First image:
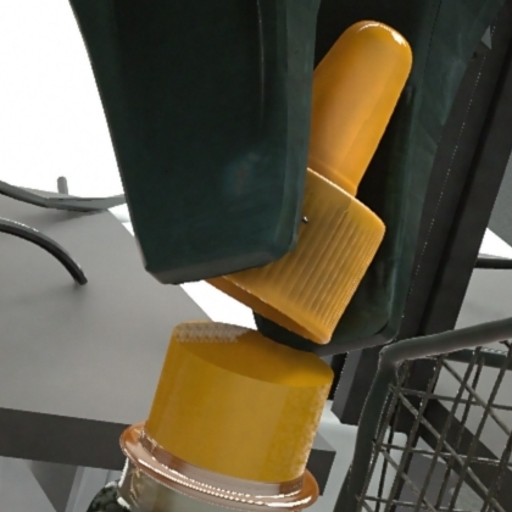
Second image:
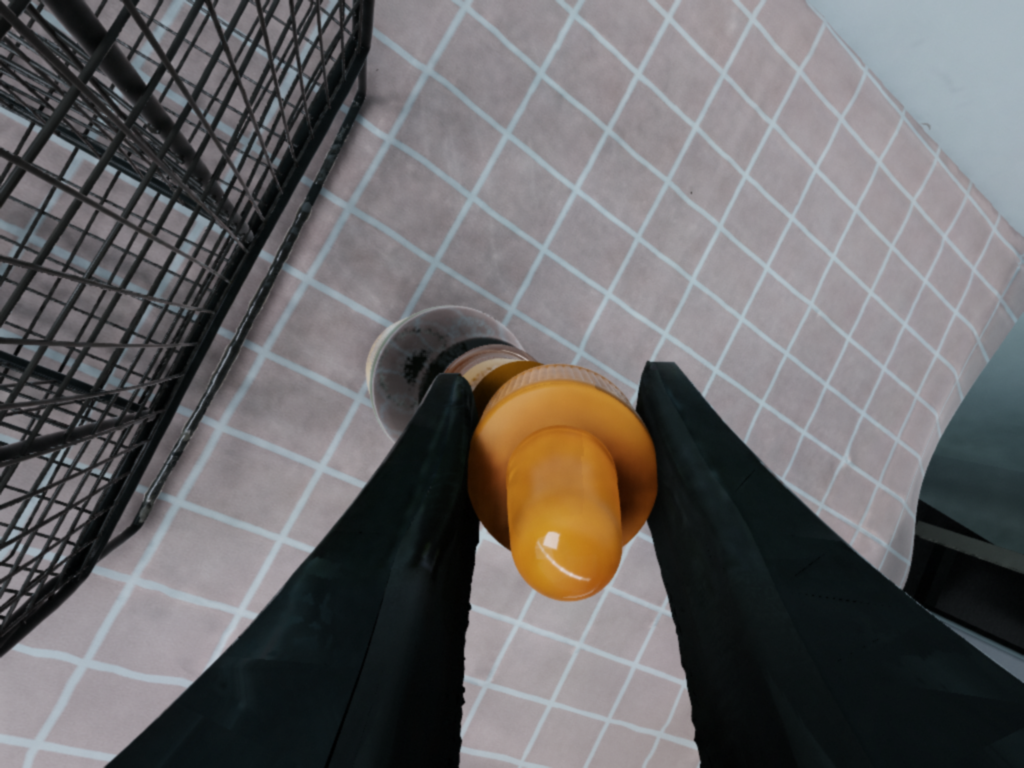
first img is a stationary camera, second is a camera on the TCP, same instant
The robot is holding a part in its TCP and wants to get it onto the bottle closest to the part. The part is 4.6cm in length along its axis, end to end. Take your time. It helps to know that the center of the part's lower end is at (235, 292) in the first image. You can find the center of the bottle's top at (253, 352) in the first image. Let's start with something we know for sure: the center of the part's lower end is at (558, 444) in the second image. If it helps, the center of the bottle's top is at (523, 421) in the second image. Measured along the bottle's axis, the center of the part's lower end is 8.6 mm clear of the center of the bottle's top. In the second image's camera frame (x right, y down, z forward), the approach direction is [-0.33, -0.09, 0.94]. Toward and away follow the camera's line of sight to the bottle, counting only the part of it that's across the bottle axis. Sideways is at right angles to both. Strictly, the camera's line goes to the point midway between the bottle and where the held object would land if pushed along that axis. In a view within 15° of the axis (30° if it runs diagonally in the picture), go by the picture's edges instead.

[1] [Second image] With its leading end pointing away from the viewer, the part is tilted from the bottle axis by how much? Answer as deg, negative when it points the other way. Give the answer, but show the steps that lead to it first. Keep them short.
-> Leading end at (558, 444)
30 mm back along its center line: (561, 503)
If it were straight, that would be at (653, 494)
The difference has a component of 66.4 px toward the viewer
At about 6.42 px/mm, that's 66.4 / 6.42 = 10.3 mm
Its tail end leans asin(10.3 / 30) = 20° that way, so its leading end points away from the viewer
Answer: 20

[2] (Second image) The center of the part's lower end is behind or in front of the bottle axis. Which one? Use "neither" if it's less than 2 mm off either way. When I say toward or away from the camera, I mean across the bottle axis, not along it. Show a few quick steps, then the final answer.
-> The second image: leading end at (558, 444), bottle at (523, 421)
The first image: leading end at (235, 292), bottle at (253, 352)
Let g be the gap along the axis, d the offset away from the second image's camera, and s the offset downward in the second image
s ≈ 0.9 mm
In the second image it looks 8.2 mm out along the axis: 0.39 g + 0.92 d - 0.01 s = 8.2
In the first image it looks 7.9 mm out along the axis: 0.96 g - 0.11 d + 0.27 s = 7.9
Solving: g = 8.6 mm, d = 5.3 mm
Answer: behind

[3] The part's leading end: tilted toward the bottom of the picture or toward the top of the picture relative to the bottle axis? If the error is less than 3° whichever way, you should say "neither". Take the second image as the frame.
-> up
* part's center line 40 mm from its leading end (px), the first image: (369, 63)
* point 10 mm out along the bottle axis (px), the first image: (271, 291)
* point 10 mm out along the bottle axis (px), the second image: (541, 430)
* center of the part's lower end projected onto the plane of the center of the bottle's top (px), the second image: (541, 435)
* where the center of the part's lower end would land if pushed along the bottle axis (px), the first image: (219, 344)

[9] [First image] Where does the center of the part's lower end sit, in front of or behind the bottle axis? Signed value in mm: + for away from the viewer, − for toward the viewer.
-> -1.1

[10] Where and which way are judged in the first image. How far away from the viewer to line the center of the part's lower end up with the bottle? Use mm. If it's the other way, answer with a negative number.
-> 1.1
